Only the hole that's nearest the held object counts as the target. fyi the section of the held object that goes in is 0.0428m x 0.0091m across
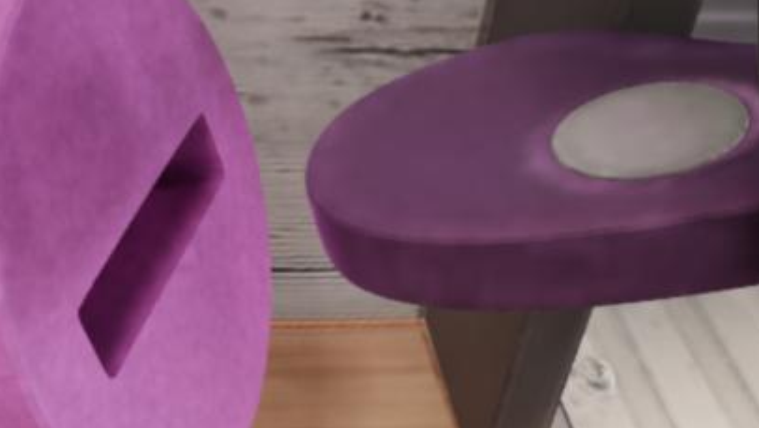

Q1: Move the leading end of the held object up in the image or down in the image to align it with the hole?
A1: down
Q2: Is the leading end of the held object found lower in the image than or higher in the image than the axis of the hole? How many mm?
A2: higher, 4.0 mm
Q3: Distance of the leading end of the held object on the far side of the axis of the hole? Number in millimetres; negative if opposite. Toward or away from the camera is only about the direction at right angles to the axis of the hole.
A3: -2.2
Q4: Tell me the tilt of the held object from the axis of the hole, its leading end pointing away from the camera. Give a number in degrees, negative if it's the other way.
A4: 1
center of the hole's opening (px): (160, 233)
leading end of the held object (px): (319, 179)
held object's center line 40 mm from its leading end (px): (694, 138)
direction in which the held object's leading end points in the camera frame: [-0.91, 0.05, 0.42]
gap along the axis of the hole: 22.2 mm
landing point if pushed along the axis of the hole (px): (147, 202)
